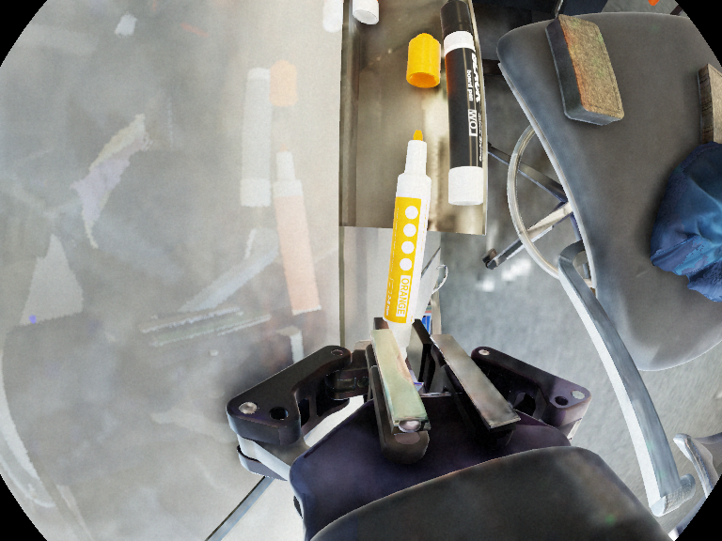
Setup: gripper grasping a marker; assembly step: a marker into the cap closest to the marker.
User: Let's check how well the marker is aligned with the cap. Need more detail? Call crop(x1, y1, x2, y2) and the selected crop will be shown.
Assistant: crop(350, 50, 510, 210)
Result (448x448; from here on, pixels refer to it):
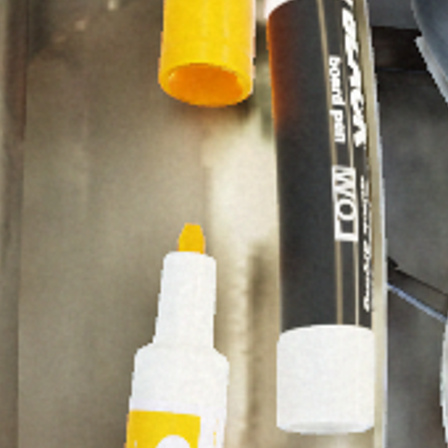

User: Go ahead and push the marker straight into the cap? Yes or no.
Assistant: No. Swing the marker's rear end 4.2° toward the camera, pivoting on its leading end. Then guide it straight in.
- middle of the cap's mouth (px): (205, 85)
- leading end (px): (192, 225)
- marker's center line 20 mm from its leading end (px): (184, 329)
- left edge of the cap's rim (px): (168, 82)
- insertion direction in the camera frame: [0.10, -0.98, -0.16]
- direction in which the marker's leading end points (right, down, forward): [0.08, -0.97, -0.23]
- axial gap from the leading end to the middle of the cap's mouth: 30.7 mm
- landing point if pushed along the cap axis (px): (201, 84)
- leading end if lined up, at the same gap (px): (196, 225)
